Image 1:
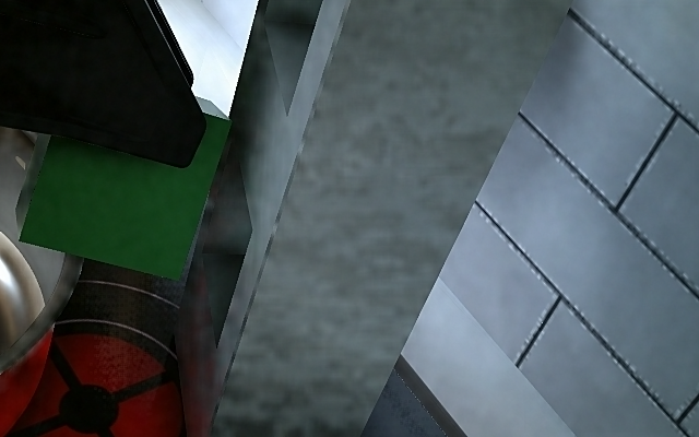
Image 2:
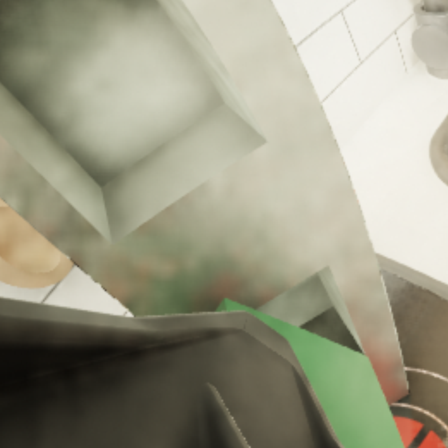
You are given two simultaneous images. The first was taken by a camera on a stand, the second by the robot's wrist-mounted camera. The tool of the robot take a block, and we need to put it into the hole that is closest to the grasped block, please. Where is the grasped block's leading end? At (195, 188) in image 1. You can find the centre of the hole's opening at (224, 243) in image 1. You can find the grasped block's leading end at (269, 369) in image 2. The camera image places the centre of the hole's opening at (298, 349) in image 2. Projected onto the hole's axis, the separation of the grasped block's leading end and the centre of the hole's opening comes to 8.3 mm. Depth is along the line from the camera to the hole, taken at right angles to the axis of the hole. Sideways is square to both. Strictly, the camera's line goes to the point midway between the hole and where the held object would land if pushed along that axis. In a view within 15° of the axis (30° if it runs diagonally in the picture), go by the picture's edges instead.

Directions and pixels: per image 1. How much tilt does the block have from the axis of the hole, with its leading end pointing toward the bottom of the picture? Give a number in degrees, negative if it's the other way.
13
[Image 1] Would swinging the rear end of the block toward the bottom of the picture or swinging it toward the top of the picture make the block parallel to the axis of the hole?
down
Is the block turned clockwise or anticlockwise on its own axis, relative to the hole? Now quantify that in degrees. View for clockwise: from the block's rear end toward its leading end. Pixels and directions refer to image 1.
anticlockwise, 32 deg
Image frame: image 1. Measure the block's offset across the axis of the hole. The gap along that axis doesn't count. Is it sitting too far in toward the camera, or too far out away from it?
Too far in toward the camera
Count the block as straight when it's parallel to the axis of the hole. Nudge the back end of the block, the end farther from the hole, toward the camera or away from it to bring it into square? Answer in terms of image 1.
Away from it
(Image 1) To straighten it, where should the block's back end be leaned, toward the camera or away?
It should be leaned away from the camera.
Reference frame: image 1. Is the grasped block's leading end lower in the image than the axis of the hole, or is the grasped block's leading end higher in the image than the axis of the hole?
higher
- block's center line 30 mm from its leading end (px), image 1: (70, 152)
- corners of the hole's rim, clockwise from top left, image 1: (233, 132), (252, 230), (216, 349), (201, 253)
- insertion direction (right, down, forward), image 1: [0.94, 0.03, 0.33]
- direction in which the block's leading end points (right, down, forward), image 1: [0.90, 0.26, 0.36]
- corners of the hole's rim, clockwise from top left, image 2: (206, 339), (328, 265), (366, 357), (275, 409)
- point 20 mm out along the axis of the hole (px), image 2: (331, 413)
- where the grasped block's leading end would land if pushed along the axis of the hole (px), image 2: (257, 343)
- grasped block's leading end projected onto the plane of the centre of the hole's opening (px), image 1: (229, 189)
